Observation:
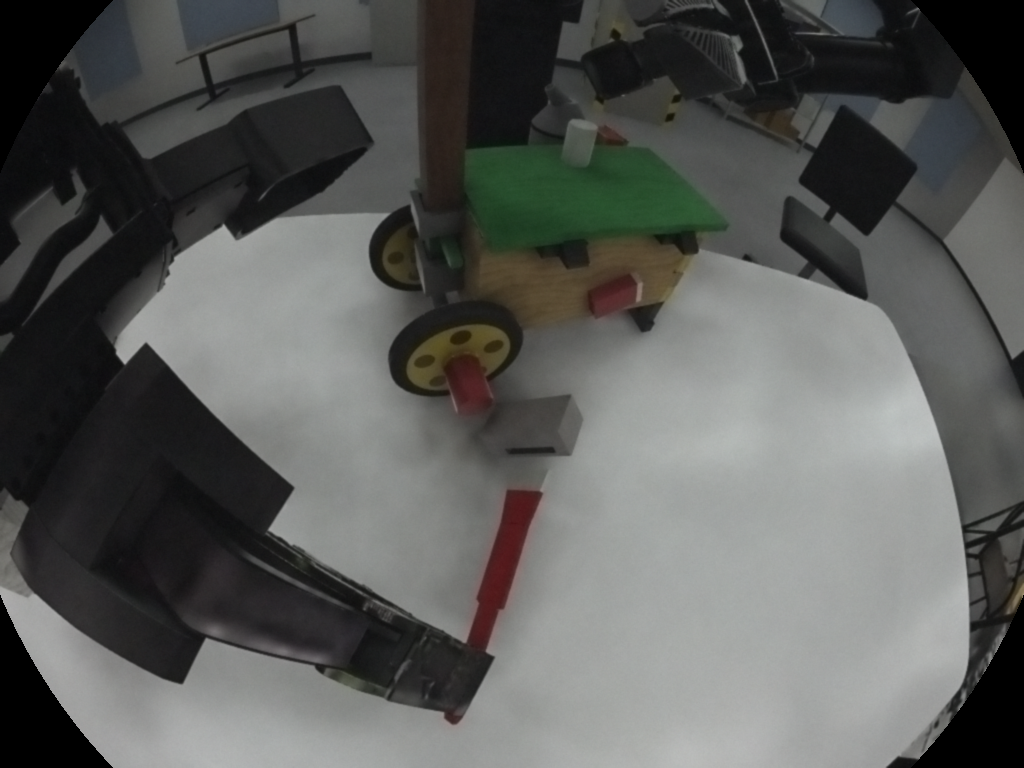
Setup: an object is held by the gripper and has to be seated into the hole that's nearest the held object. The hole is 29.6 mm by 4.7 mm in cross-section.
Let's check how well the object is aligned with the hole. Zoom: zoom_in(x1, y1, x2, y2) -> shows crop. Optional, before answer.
zoom_in(390, 370, 640, 620)
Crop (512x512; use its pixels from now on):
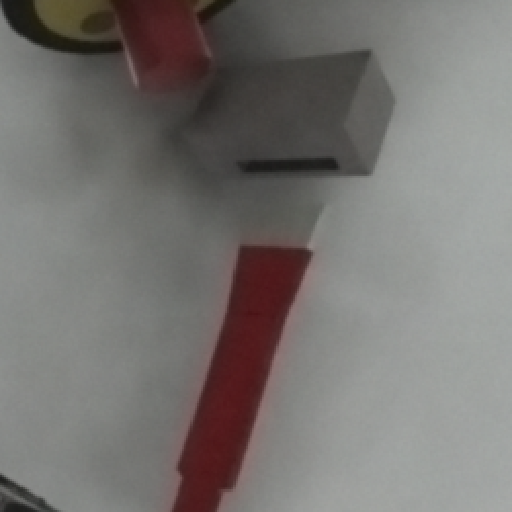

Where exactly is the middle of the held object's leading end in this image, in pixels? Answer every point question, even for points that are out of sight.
[288, 204]

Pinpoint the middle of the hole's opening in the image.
[286, 165]

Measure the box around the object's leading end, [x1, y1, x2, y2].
[246, 202, 333, 206]

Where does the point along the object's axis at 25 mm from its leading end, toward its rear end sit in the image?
[260, 296]

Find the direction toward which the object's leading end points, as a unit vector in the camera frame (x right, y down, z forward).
[0.28, -0.84, 0.46]

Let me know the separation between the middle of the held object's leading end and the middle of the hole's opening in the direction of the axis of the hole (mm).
7

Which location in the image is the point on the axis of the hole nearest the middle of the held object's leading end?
[276, 187]

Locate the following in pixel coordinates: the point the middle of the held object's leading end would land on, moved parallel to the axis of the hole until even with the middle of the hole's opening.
[297, 182]

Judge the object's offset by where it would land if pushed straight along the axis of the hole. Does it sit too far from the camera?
Yes.

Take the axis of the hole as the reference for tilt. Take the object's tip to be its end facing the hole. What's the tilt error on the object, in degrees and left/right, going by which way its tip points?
6° left

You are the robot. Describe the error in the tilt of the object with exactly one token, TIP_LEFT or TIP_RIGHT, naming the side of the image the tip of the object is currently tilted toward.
TIP_LEFT

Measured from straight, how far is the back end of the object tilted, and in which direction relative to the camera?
16°, away from the camera

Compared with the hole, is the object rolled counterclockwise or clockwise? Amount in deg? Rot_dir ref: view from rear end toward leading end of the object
10° counterclockwise

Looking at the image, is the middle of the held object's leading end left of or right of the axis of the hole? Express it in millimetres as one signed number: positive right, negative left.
+4

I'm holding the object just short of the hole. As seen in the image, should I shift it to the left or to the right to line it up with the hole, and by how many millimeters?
To the left, 4 mm
